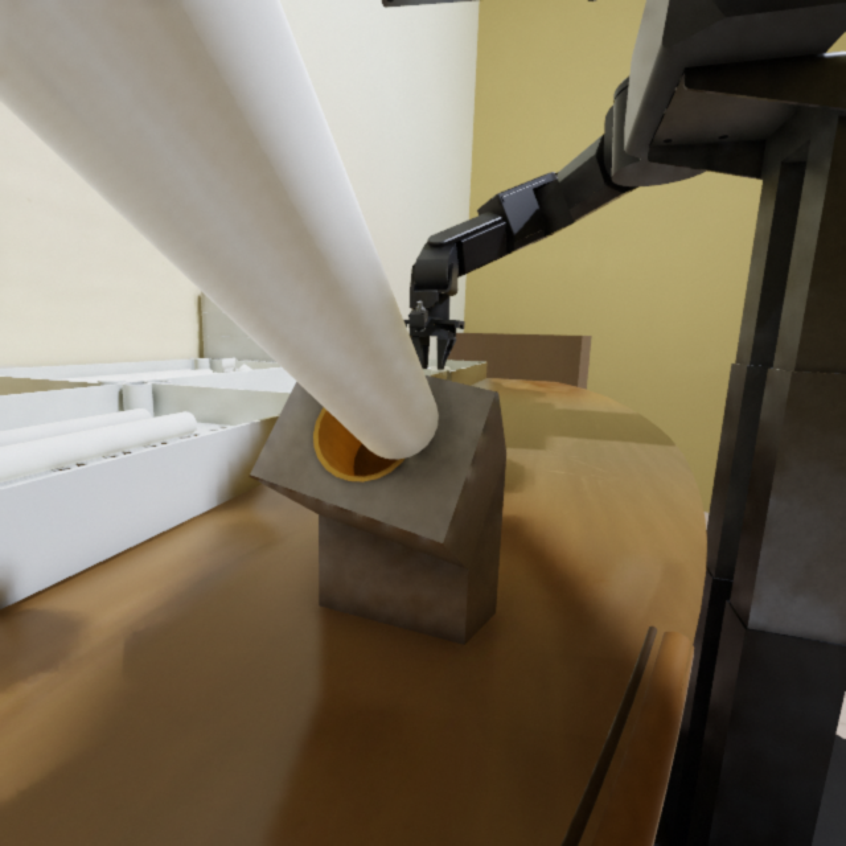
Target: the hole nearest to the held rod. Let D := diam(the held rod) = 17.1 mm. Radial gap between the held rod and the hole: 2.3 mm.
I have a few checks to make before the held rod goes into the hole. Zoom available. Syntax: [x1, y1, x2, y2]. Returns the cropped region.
[170, 170, 580, 580]
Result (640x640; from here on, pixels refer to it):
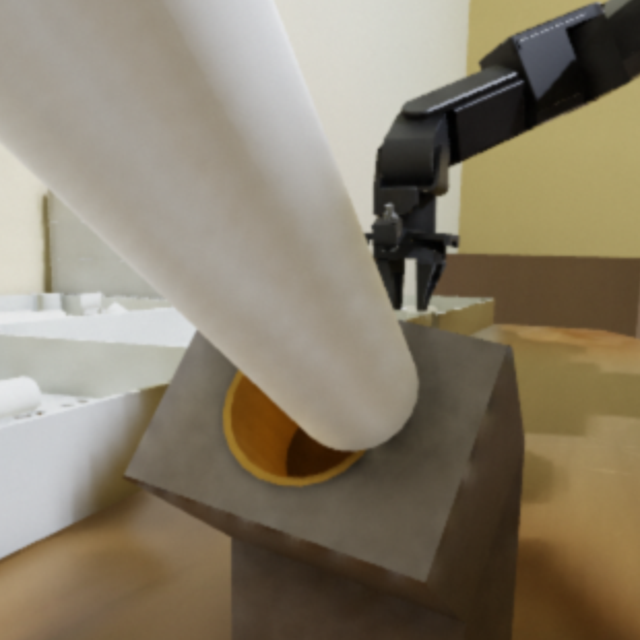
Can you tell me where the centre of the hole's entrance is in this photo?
[303, 403]
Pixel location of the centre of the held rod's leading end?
[354, 388]
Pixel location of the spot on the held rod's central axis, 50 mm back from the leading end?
[204, 164]
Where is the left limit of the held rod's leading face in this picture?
[291, 392]
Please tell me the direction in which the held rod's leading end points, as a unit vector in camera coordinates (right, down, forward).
[0.16, 0.30, 0.94]
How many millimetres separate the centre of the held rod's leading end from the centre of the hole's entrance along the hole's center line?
4.9 mm
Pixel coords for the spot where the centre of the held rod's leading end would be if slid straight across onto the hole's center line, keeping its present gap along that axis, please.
[291, 390]
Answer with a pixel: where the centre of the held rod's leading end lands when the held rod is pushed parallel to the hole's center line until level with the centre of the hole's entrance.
[363, 402]
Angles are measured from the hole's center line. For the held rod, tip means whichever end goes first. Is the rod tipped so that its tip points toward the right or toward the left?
Its tip points toward the left.
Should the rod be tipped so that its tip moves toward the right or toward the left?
Its tip should move toward the right.
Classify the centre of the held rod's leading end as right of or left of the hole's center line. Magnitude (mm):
right, 8.7 mm
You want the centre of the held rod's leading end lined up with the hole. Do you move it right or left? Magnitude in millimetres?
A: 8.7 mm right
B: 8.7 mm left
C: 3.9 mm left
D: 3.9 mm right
B
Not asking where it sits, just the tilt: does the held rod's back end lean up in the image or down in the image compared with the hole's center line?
down
